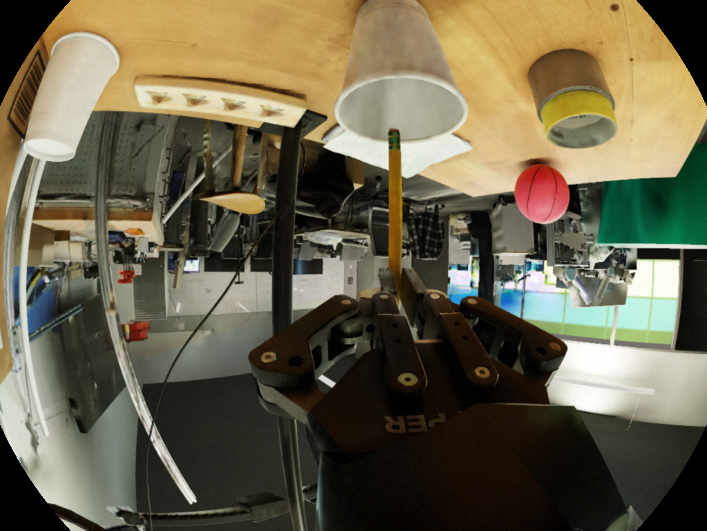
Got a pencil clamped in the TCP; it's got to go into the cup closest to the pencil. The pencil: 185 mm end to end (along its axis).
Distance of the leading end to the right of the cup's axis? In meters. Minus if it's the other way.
-0.0056
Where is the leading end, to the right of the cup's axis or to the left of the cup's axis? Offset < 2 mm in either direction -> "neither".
Left
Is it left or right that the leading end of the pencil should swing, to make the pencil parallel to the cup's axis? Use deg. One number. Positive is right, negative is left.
-0.1
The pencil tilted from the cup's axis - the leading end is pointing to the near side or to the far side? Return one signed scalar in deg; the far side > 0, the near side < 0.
0.8
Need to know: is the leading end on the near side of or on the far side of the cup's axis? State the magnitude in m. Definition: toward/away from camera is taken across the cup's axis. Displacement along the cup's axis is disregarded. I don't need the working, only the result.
0.0170 m to the far side
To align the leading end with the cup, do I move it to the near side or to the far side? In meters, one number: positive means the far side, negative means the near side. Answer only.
-0.0170
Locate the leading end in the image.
(393, 128)
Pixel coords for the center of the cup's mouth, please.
(401, 116)
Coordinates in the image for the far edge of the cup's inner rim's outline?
(401, 142)
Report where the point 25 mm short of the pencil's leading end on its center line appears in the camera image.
(394, 159)
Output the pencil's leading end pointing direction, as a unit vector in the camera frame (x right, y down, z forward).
[0.02, -1.00, 0.01]
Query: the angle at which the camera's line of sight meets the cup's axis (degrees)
58.5
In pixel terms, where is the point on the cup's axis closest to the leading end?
(401, 116)
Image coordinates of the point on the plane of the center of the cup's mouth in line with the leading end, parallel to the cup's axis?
(393, 128)
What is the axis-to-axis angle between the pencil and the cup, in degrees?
0.8
